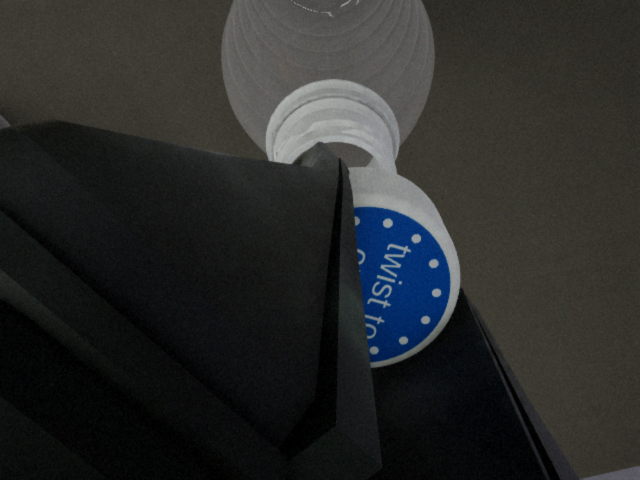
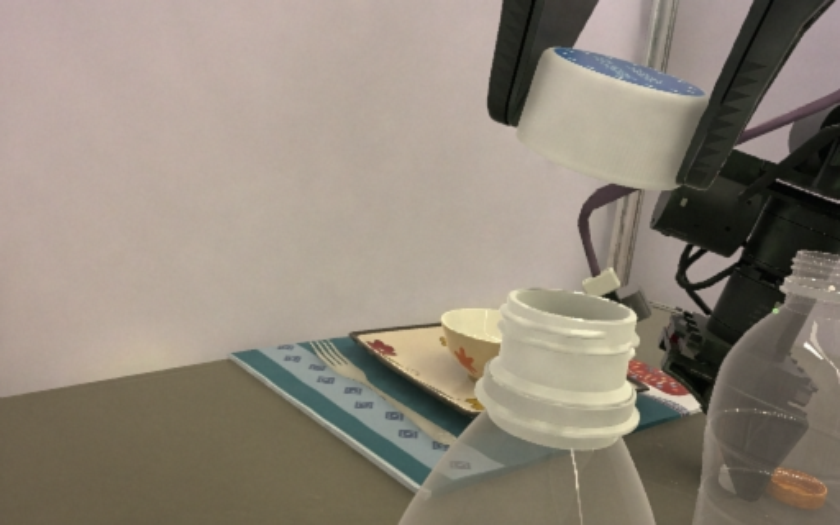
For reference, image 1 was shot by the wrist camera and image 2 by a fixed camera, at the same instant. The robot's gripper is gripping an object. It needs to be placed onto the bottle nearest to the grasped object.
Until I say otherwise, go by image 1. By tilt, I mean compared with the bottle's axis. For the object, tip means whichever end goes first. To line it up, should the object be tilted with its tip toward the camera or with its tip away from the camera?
Tilt it 16° with its tip toward the camera.
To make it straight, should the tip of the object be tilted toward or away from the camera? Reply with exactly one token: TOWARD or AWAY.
TOWARD
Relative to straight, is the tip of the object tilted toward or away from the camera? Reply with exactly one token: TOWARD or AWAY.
AWAY
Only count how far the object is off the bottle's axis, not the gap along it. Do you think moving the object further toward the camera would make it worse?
Yes
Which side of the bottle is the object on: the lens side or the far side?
the lens side
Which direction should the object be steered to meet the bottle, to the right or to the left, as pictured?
It should be steered to the left.
